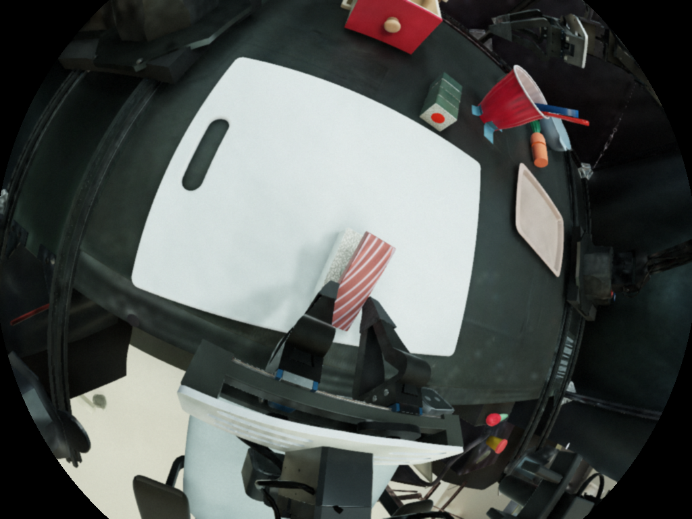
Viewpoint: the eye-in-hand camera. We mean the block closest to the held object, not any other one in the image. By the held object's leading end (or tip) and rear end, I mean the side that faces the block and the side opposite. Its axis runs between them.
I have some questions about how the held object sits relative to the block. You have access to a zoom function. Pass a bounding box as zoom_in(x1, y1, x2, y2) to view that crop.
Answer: zoom_in(270, 200, 450, 380)
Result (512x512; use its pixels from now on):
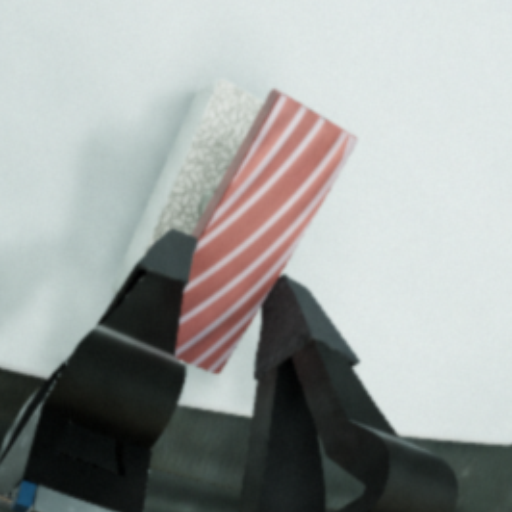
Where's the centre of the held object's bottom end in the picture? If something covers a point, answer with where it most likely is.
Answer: [242, 231]
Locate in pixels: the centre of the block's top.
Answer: [225, 211]
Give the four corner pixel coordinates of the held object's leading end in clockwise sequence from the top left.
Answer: [272, 86], [349, 129], [214, 359], [138, 328]
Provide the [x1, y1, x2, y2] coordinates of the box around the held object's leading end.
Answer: [138, 86, 349, 359]
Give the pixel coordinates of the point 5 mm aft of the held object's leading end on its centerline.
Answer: [245, 238]
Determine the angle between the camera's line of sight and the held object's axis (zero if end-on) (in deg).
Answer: 22°
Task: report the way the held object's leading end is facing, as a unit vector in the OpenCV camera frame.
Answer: [-0.15, -0.25, 0.96]
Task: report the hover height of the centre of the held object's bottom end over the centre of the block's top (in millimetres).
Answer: 13.8 mm
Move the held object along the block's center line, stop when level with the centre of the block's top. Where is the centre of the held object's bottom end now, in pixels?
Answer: [225, 230]
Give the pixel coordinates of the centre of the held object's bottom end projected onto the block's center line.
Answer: [243, 211]
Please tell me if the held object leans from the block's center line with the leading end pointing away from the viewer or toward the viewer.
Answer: away
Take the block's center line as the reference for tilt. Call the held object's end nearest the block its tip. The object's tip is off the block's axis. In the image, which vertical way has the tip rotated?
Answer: Up
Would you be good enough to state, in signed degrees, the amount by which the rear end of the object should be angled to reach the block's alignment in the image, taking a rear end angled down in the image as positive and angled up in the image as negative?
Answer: -18°
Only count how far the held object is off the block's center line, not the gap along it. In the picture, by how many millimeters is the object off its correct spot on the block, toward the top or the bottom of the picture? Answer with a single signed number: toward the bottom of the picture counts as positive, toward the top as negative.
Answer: +5.5 mm
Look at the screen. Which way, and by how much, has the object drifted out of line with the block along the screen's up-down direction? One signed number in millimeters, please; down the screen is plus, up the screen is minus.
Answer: +5.5 mm
